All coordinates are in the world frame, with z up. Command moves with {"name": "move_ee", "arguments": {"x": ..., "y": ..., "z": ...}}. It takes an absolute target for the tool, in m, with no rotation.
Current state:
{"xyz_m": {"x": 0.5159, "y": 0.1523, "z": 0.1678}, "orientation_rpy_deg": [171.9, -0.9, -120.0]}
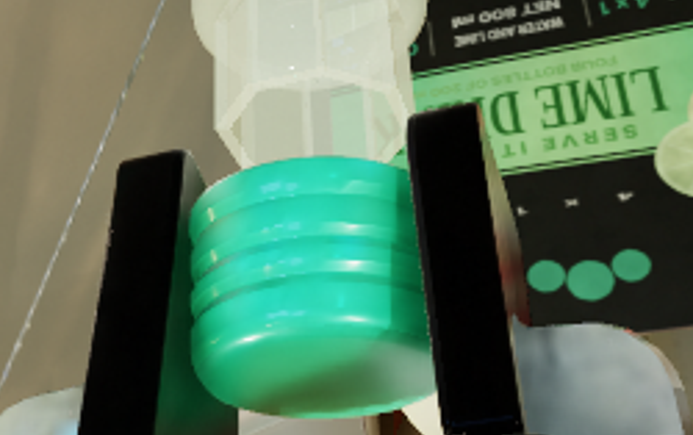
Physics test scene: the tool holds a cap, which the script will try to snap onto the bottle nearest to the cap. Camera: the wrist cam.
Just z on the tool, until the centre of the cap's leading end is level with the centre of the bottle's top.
{"name": "move_ee", "arguments": {"x": 0.5159, "y": 0.1523, "z": 0.1608}}

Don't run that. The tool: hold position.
{"name": "move_ee", "arguments": {"x": 0.5159, "y": 0.1523, "z": 0.1678}}

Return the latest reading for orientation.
[171.9, -0.9, -120.0]
